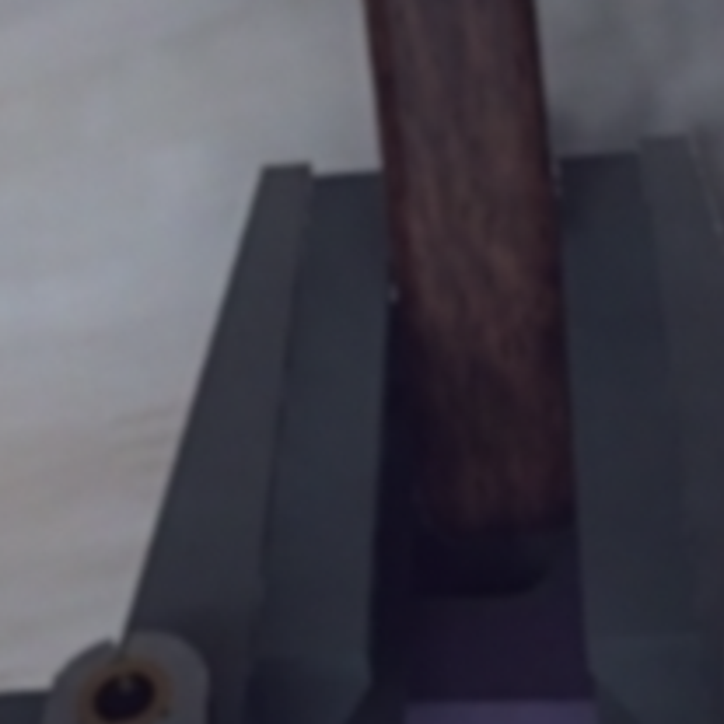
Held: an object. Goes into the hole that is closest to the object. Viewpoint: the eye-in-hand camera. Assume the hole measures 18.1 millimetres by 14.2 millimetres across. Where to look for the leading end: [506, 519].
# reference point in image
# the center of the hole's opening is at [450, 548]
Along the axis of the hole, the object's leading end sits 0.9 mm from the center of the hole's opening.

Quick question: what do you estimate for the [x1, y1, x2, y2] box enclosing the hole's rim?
[339, 500, 554, 600]
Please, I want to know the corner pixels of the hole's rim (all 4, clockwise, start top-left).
[362, 505], [554, 500], [546, 596], [339, 600]
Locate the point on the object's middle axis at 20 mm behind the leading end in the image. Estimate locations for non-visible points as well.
[485, 327]
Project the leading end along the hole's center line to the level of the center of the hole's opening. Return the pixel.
[507, 527]
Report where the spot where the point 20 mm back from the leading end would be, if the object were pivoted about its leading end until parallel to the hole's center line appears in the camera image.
[487, 323]
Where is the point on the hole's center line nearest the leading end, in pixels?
[449, 540]
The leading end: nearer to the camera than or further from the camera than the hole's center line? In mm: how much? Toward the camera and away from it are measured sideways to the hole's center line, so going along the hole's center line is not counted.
2 mm further
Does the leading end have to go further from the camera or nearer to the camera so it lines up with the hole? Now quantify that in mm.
2 mm nearer
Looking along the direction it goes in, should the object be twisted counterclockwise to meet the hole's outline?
No.
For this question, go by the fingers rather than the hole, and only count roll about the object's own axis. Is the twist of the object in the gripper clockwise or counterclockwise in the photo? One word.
counterclockwise
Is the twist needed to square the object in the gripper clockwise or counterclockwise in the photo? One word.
clockwise
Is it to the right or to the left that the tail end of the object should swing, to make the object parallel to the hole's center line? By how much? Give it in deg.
1 degree right
